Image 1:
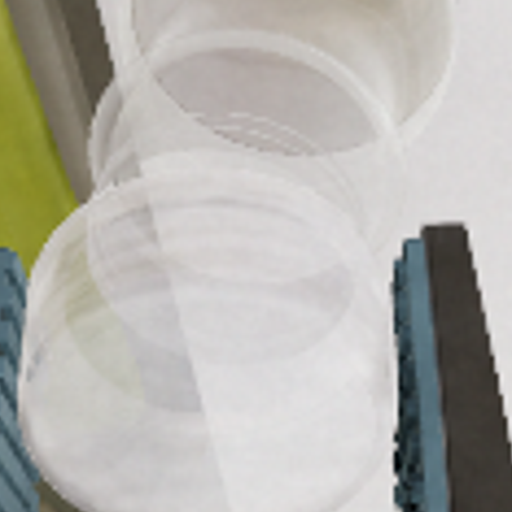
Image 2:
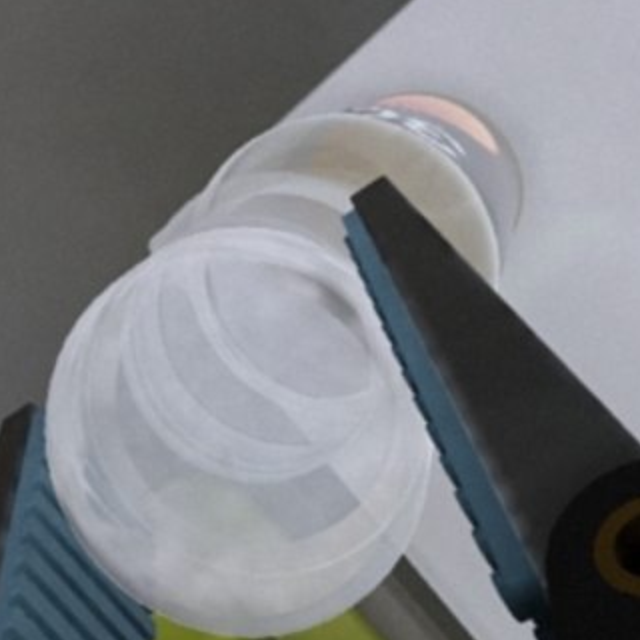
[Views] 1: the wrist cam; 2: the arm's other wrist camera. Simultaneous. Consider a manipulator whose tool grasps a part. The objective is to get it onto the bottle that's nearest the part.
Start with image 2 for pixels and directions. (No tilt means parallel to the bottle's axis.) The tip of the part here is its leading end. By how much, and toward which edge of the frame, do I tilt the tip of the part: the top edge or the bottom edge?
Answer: 7° toward the top edge

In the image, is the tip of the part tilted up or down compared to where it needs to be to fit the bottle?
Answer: down

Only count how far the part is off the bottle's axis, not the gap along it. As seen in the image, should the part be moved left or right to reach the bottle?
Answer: Left

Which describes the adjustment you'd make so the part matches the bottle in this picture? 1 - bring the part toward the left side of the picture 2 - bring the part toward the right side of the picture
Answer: 1

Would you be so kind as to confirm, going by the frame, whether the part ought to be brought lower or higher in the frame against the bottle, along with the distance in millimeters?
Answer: Higher, 4 mm

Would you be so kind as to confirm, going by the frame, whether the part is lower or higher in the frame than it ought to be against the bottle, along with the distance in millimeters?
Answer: Lower, 4 mm

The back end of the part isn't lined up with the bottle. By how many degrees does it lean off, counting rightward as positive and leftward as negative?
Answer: +8°

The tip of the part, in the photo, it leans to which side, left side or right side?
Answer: left
